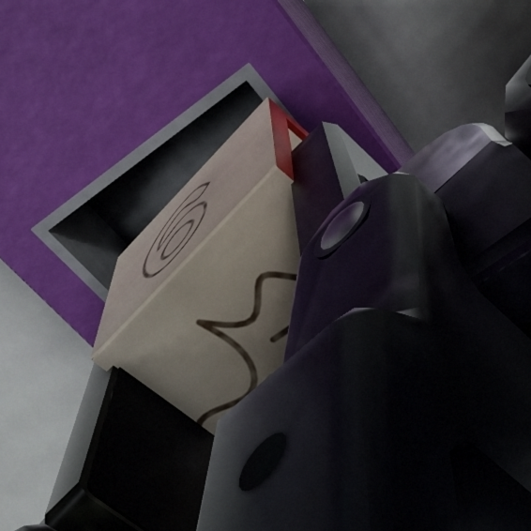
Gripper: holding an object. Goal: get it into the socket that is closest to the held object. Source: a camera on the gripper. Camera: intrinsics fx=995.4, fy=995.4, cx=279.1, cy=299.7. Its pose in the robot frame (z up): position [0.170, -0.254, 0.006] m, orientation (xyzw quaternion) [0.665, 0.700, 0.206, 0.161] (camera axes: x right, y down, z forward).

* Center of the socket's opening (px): (223, 245)
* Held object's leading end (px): (271, 246)
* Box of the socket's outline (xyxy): [48, 78, 392, 386]
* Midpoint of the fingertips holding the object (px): (270, 291)
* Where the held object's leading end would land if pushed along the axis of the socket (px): (269, 230)
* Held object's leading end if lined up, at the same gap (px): (223, 262)
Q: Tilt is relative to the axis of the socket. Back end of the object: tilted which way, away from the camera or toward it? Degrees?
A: Toward the camera, 6°
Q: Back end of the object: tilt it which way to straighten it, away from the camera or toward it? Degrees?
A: Away from the camera, 6°
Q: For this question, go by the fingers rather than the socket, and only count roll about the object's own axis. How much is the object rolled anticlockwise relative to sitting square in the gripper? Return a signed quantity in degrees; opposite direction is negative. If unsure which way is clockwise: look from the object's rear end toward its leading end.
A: 0
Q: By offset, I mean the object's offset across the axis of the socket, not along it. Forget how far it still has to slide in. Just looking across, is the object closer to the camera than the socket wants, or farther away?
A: closer
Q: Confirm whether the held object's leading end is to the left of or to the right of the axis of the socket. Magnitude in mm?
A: Right, 6.7 mm
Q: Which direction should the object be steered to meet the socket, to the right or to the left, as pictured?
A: It should be steered to the left.
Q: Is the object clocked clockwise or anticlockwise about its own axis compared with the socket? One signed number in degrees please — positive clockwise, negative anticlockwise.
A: -10
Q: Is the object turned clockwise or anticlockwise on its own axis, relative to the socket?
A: Anticlockwise
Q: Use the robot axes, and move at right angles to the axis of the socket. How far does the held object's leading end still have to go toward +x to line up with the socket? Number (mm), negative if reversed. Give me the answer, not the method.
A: +2.7
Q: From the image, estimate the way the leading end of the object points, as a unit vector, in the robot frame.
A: [0.10, 0.00, -1.00]
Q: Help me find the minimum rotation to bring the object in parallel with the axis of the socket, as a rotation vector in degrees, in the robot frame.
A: [0, 6, 0]
